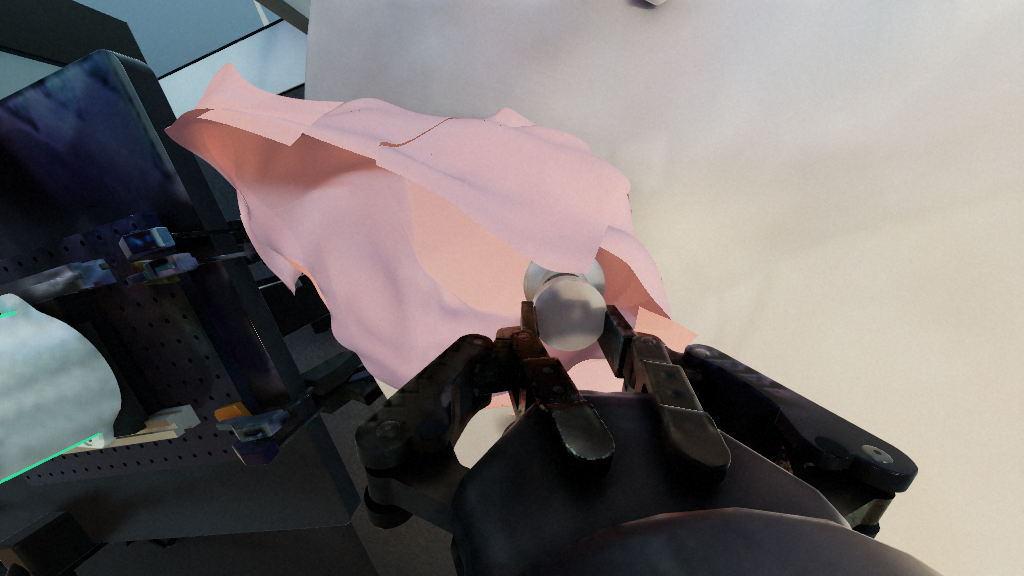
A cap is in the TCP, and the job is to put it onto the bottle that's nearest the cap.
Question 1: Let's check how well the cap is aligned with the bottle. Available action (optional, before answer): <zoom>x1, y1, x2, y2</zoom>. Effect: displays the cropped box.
<zoom>520, 240, 640, 360</zoom>
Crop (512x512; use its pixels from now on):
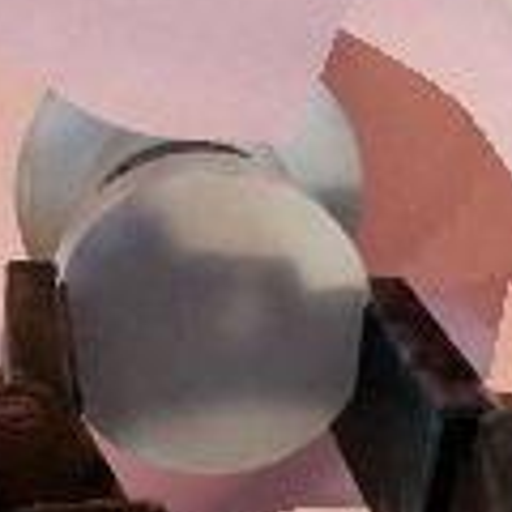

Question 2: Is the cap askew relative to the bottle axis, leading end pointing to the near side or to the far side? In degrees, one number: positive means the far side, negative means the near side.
2

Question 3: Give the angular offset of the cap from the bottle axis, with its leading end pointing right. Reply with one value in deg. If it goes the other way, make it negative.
-5

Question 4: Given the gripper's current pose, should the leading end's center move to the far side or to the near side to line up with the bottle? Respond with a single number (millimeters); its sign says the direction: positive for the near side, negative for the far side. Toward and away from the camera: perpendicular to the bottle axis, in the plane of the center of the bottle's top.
2.6

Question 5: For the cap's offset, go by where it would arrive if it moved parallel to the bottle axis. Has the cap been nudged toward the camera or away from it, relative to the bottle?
Away from it
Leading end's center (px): [199, 298]
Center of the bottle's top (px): [189, 244]
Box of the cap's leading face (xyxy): [50, 152, 350, 437]
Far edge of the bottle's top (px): [202, 346]
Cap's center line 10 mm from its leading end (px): [209, 322]
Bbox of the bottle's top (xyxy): [82, 139, 301, 346]
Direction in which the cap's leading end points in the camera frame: [0.05, -0.22, 0.97]
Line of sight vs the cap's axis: 18°
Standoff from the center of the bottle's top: 15.6 mm
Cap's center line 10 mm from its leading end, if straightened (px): [202, 325]
